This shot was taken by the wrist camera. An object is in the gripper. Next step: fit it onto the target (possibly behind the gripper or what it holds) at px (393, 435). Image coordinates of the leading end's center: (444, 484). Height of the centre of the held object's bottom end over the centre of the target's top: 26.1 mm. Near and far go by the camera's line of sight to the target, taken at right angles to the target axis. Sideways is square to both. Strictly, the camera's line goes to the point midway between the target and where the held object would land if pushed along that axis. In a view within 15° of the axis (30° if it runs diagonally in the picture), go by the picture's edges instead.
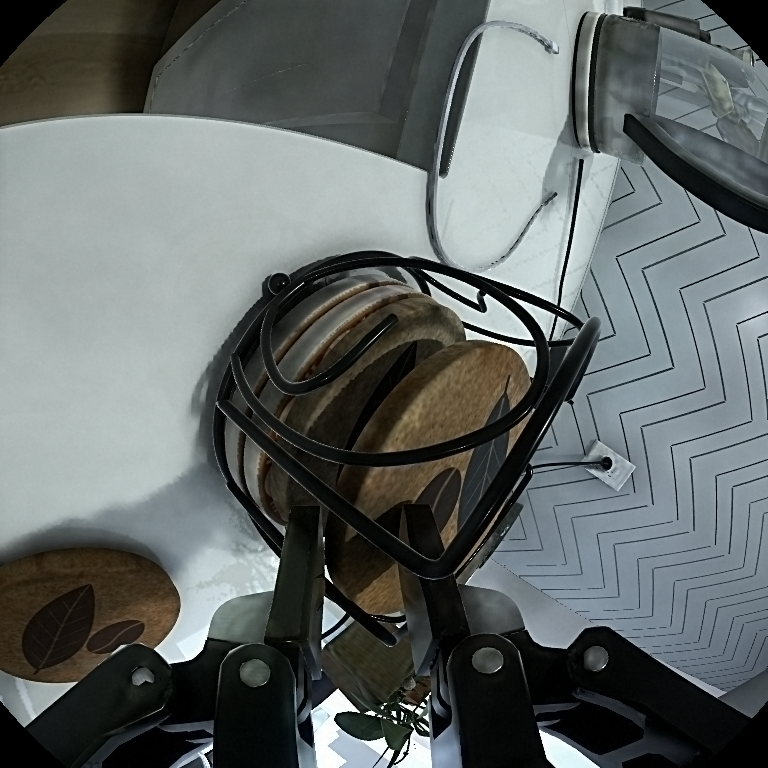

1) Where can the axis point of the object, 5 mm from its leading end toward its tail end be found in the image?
(456, 490)
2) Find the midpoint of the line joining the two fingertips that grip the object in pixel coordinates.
(361, 532)
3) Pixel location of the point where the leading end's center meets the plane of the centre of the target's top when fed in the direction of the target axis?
(386, 443)
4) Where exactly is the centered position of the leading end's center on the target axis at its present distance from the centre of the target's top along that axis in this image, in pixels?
(452, 474)
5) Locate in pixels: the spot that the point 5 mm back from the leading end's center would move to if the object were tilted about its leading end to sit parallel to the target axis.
(456, 492)
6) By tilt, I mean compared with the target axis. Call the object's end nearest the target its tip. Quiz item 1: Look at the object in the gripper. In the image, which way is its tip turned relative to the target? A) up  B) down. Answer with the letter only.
B
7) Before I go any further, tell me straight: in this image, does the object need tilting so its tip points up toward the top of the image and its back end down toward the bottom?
Yes
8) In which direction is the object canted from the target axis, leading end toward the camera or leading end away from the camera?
Away
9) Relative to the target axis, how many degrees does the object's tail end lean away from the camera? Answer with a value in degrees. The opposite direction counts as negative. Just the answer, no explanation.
-16
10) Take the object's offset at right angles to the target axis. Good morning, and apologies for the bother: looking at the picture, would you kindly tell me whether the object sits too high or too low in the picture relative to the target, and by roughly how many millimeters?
Too low, by 4 mm
